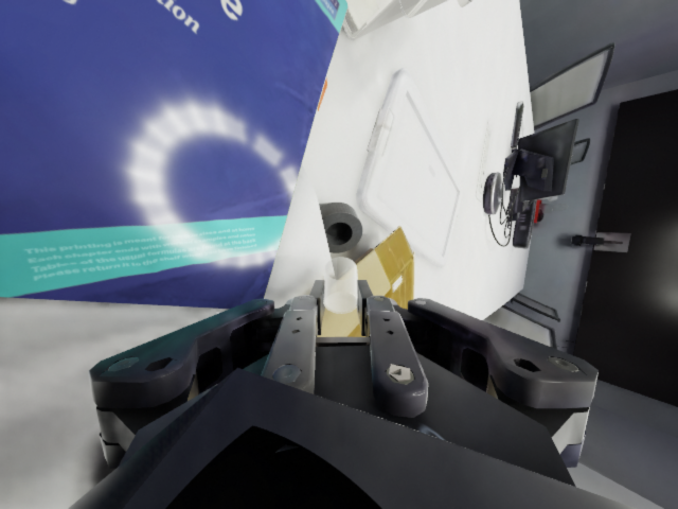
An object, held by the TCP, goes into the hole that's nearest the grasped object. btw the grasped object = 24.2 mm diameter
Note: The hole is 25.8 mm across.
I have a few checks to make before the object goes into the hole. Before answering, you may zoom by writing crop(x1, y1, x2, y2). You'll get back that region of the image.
crop(220, 170, 380, 330)
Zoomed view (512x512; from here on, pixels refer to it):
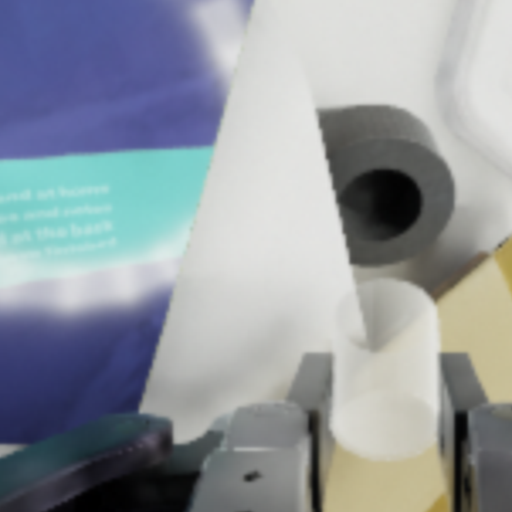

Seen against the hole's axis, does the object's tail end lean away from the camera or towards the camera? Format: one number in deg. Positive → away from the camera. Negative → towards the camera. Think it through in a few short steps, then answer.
If it were straight, the object would be seen about 44° from end-on
It's seen about 42° from end-on
Its tail end leans 44 - 42 = 2° towards the camera, so its leading end points away from the camera
=> -2

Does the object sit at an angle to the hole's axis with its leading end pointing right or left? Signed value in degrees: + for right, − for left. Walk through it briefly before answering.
Leading end at (385, 318)
30 mm back along its center line: (386, 420)
If it were straight, that would be at (411, 419)
The difference has a component of 23.9 px left
At about 5.0 px/mm, that's 23.9 / 5.0 = 4.8 mm
Its tail end leans asin(4.8 / 30) = 9° that way, so its leading end points right
=> 9

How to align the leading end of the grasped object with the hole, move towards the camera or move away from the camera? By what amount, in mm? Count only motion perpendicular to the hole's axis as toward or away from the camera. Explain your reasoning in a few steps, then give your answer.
Leading end at (385, 318), hole at (380, 206)
Gap along the axis ≈ 52.8 mm
Pushed straight in, it lands at (355, 196)
Its miss has a component of 16.2 px towards the camera
Scale that way ≈ 2.81 px/mm
Offset = 16.2 / 2.81 = 5.8 mm
=> away, 5.8 mm

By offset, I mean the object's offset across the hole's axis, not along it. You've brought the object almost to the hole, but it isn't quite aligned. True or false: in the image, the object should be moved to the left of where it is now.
False

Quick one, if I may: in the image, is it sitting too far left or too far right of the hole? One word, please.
left
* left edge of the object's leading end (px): (335, 326)
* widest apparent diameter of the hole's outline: 87 px
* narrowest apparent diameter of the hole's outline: 71 px
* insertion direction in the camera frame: [-0.16, -0.62, 0.77]
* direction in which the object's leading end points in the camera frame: [0.00, -0.62, 0.78]
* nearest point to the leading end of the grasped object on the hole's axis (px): (416, 328)
